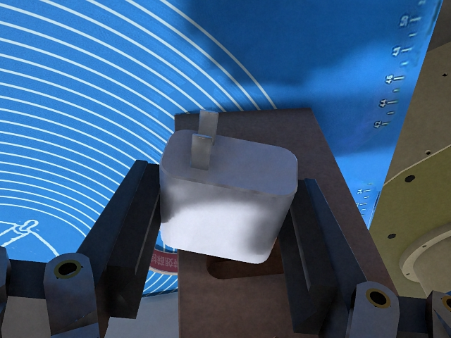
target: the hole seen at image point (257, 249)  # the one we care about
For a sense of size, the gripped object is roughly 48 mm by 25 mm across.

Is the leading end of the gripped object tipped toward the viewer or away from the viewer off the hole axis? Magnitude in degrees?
1° away

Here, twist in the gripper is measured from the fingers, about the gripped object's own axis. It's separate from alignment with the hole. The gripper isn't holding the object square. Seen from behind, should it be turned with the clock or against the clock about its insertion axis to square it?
It should be turned against the clock.

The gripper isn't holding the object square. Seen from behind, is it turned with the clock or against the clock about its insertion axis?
It's turned with the clock.

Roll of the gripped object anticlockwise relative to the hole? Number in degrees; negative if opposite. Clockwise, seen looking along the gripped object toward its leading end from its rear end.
-15

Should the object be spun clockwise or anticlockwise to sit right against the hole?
anticlockwise

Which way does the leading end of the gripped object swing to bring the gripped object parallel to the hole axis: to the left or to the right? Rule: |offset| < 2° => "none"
Right

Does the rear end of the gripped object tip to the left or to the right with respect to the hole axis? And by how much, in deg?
6° right
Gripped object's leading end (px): [217, 231]
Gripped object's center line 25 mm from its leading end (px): [224, 196]
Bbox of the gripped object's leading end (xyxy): [161, 202, 271, 263]
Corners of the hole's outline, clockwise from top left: [203, 231], [302, 222], [317, 270], [207, 280]
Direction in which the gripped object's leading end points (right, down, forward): [-0.12, 0.68, 0.72]
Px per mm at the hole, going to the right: 2.2
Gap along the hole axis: 11.0 mm
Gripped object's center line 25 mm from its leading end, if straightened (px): [217, 194]
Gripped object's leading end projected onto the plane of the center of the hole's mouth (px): [217, 244]
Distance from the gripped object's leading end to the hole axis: 18.8 mm
